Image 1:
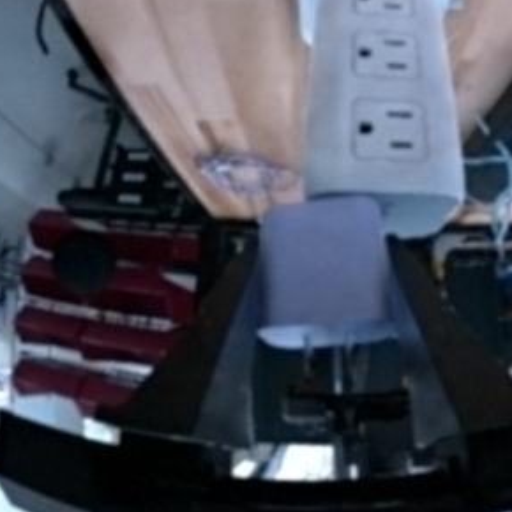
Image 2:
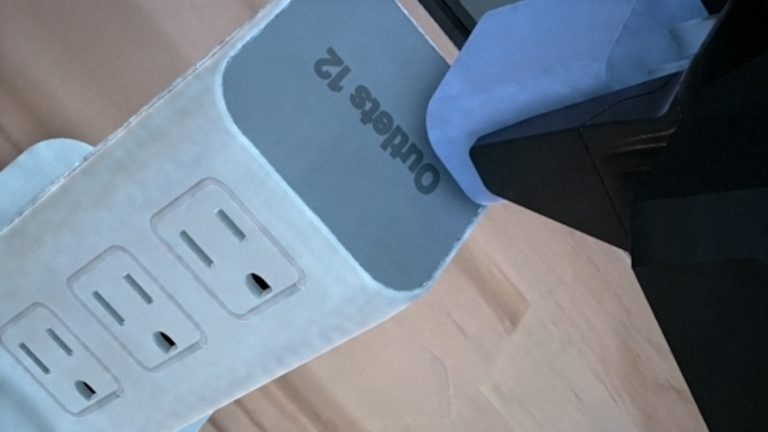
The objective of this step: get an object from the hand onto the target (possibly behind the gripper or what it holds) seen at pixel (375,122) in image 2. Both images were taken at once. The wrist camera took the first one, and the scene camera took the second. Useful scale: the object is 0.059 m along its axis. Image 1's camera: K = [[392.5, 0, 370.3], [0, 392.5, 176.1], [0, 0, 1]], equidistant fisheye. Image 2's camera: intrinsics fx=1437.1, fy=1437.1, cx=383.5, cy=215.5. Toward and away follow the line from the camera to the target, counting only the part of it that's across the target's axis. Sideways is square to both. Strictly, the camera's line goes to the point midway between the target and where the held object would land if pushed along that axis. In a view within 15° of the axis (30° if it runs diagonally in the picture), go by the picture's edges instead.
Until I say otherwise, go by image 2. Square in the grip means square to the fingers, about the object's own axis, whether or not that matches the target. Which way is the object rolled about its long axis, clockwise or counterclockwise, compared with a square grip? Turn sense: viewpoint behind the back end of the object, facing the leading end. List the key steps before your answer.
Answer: Across its leading end, its midline runs from (455, 57) to (522, 153)
Square in the fingers, that would run from (459, 52) to (519, 158)
So it's rolled about 7° counterclockwise
So: Counterclockwise
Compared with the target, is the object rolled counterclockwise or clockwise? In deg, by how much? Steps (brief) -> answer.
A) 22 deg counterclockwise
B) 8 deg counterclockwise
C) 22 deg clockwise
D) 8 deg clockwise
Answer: Across its leading end, its midline runs from (455, 57) to (522, 153)
Matched to the target, that would run from (459, 52) to (519, 158)
So it's rolled about 8° counterclockwise
So: B
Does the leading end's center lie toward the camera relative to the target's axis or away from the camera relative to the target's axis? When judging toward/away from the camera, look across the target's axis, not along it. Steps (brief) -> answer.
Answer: Image 2: leading end at (489, 106), target at (375, 122)
Image 1: leading end at (322, 219), target at (379, 217)
Let g be the gap along the axis, d the offset away from image 2's camera, and s the offset downward in image 2
s ≈ 10.0 mm
In image 2 it looks 21.4 mm out along the axis: 0.73 g + 0.68 d - 0.02 s = 21.4
In image 1 it looks 0.3 mm out along the axis: 0.95 g - 0.1 d - 0.29 s = 0.3
Solving: g = 6.0 mm, d = 25.3 mm
So: Away
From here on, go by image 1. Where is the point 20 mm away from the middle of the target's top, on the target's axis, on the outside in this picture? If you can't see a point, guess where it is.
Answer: (380, 266)
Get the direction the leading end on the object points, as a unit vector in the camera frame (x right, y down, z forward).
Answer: [-0.10, -0.79, 0.61]
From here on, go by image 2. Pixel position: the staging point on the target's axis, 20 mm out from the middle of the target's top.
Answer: (439, 78)
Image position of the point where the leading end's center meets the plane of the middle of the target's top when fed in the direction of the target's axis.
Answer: (471, 118)
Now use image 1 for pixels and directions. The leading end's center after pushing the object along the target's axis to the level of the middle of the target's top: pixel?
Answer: (322, 204)
